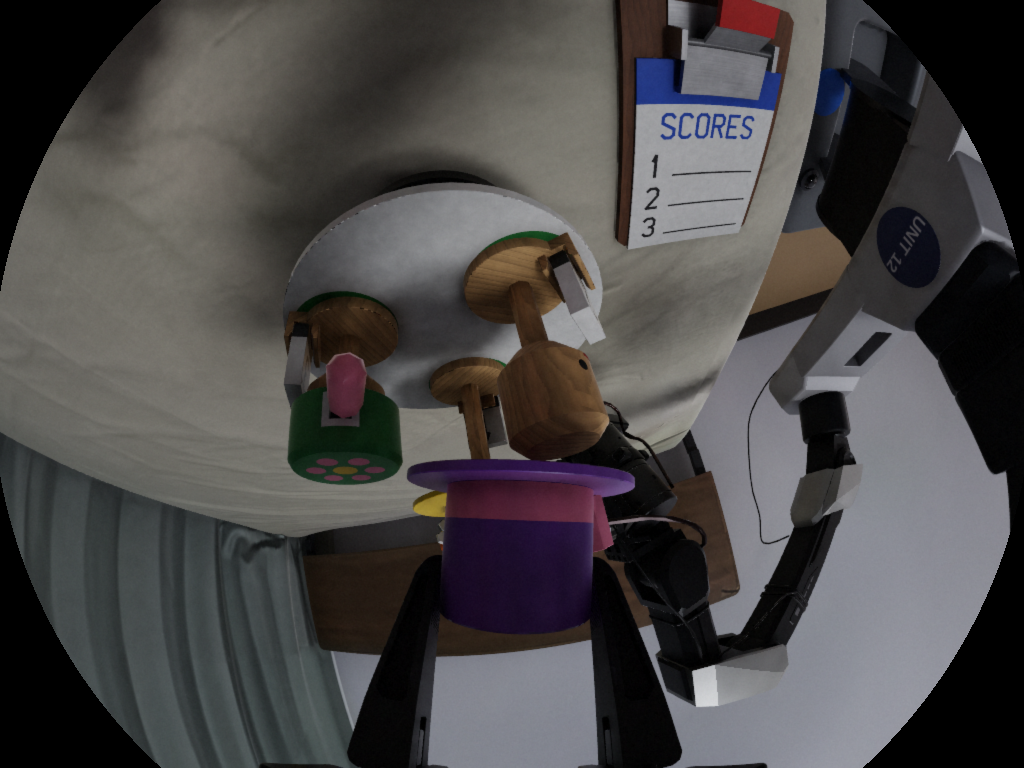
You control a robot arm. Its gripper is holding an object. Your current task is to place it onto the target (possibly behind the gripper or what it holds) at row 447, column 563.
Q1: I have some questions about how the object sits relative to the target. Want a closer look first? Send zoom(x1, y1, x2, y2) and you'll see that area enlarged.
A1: zoom(380, 310, 750, 680)
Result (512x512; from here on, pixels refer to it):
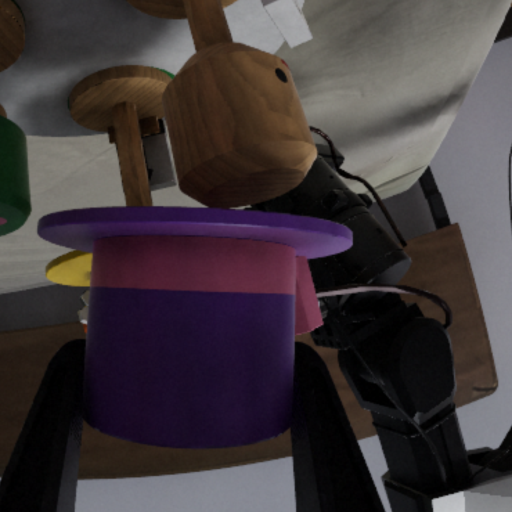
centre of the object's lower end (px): (194, 237)
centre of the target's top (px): (253, 190)
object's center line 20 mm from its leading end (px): (191, 318)
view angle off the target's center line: 73°
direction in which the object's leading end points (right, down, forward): [0.04, -0.91, 0.40]
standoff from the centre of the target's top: 10.3 mm
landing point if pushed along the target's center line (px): (186, 199)
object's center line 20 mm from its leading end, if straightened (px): (211, 316)
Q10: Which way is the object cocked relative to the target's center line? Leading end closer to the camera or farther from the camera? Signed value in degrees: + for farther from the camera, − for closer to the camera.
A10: -4
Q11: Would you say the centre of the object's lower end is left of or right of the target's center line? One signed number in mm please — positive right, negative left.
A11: -17.3
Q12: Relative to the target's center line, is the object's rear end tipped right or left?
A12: left
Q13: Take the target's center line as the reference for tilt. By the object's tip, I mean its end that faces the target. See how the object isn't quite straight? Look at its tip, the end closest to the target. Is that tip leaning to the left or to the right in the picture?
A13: Right
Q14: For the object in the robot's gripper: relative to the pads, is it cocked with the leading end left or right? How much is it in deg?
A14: 1° right
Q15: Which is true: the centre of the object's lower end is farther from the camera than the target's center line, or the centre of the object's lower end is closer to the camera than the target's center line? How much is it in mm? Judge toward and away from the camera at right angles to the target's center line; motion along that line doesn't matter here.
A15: 5.9 mm closer
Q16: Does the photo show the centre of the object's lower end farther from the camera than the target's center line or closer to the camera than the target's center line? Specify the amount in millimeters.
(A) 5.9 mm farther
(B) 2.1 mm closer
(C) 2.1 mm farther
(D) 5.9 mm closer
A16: D
